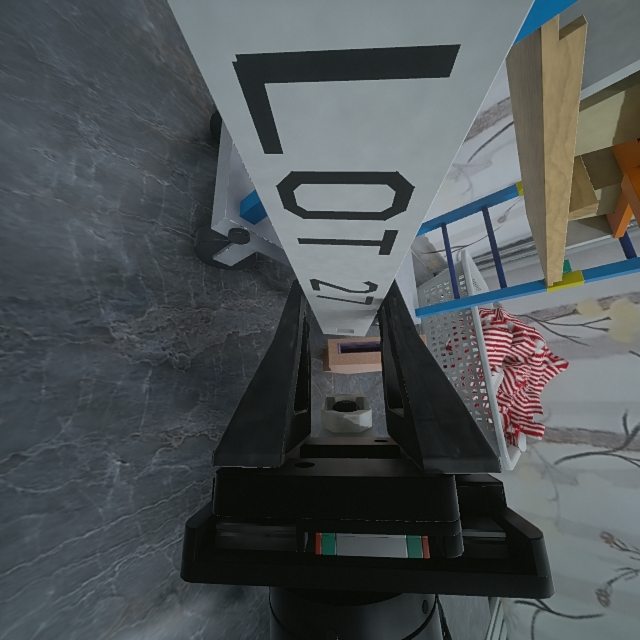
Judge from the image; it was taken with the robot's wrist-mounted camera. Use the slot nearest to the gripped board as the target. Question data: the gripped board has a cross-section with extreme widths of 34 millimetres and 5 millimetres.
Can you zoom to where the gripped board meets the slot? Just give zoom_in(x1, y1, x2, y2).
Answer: zoom_in(300, 260, 430, 390)
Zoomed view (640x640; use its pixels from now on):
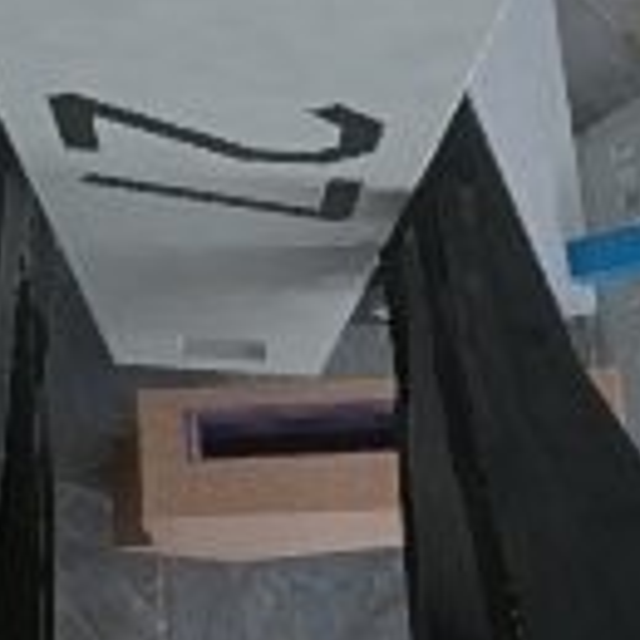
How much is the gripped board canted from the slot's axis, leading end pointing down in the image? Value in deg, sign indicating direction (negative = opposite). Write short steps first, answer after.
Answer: Leading end at [217, 355]
50 mm back along its center line: [217, 291]
If it were straight, that would be at [209, 261]
The difference has a component of 29.2 px down in the image
At about 7.35 px/mm, that's 29.2 / 7.35 = 4.0 mm
Its back end leans asin(4.0 / 50) = 5° that way, so its leading end points up in the image
Answer: -5
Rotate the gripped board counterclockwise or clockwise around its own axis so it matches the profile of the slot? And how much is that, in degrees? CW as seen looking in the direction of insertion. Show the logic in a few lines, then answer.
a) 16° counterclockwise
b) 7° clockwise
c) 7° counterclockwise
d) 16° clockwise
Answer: Across its leading end, its midline runs from [116, 348] to [320, 361]
Matched to the slot, that would run from [115, 360] to [320, 350]
So it's rolled about 7° clockwise
Answer: c
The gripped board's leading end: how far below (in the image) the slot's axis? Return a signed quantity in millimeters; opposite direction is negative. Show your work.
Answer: Leading end at [217, 355], slot at [304, 429]
Gap along the axis ≈ 10.5 mm
Pushed straight in, it lands at [218, 369]
Its miss has a component of 61.7 px up in the image
Scale that way ≈ 5.69 px/mm
Offset = 61.7 / 5.69 = 10.8 mm
Answer: -10.8
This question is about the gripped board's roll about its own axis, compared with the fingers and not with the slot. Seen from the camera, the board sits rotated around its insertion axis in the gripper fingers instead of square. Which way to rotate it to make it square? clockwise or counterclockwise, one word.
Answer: counterclockwise
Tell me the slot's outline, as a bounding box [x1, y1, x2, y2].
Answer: [192, 399, 418, 459]
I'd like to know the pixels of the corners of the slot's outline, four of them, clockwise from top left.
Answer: [192, 410], [413, 399], [418, 449], [195, 459]
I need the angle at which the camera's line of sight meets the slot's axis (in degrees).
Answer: 11
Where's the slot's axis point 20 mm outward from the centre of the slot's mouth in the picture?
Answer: [309, 405]
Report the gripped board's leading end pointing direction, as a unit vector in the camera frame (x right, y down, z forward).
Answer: [0.09, 0.21, 0.97]
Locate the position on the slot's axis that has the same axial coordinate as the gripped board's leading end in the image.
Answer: [306, 417]
